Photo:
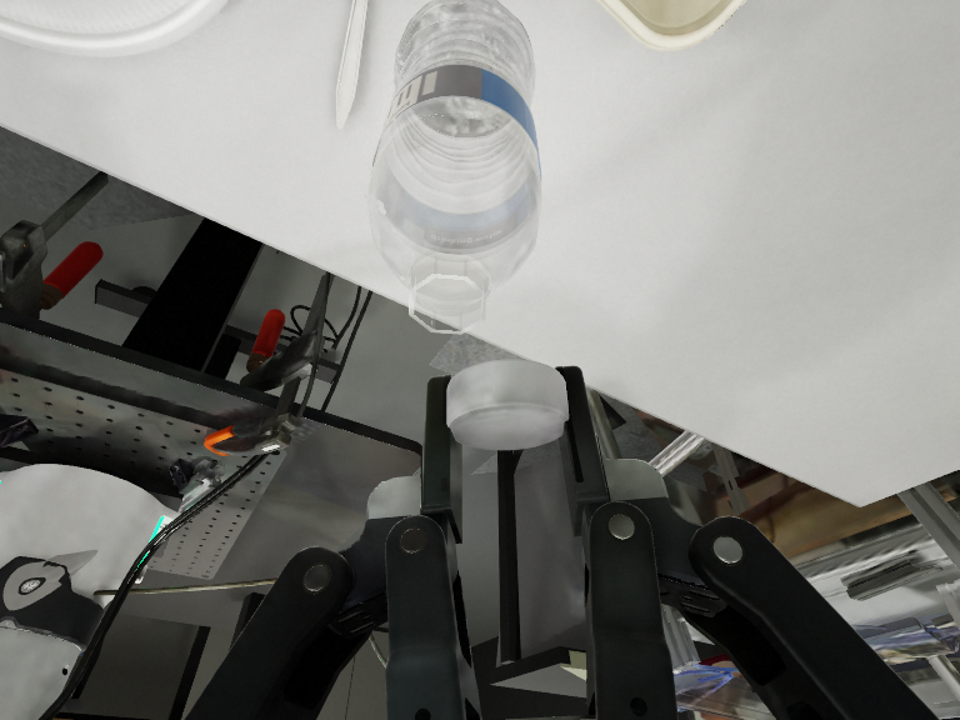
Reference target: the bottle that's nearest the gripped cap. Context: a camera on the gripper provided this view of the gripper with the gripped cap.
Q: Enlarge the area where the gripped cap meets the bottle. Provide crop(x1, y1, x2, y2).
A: crop(290, 190, 650, 550)
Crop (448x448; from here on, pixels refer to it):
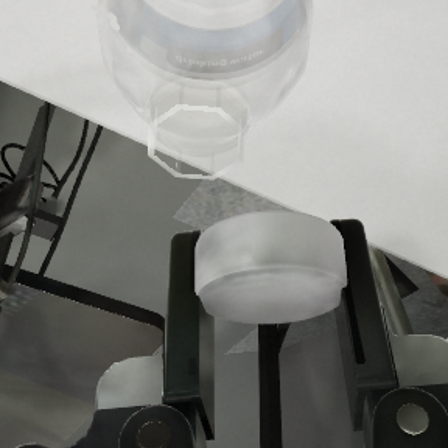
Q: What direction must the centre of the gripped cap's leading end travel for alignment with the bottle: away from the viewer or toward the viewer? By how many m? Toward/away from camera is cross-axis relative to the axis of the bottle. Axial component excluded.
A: Toward, 0.0003 m
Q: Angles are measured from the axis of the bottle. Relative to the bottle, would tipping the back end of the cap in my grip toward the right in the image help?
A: No
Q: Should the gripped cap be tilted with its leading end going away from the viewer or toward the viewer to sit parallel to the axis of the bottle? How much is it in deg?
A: Away, 12 deg
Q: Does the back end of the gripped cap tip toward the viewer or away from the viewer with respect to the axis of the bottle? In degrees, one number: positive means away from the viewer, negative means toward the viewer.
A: 12
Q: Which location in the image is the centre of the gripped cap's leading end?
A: (268, 244)
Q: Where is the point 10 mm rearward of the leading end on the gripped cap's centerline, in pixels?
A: (271, 290)
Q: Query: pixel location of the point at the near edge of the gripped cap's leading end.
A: (274, 207)
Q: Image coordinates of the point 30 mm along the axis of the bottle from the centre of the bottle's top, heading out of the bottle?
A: (190, 245)
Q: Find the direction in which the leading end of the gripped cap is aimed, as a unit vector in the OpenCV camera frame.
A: [-0.03, -0.87, 0.49]
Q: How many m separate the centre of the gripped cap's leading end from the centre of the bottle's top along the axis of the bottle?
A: 0.0290 m
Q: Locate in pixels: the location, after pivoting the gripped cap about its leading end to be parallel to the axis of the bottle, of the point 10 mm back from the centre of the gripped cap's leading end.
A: (269, 284)
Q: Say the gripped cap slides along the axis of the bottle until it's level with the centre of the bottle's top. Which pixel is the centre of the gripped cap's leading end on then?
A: (265, 146)
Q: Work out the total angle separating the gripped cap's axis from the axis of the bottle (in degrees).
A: 13 deg
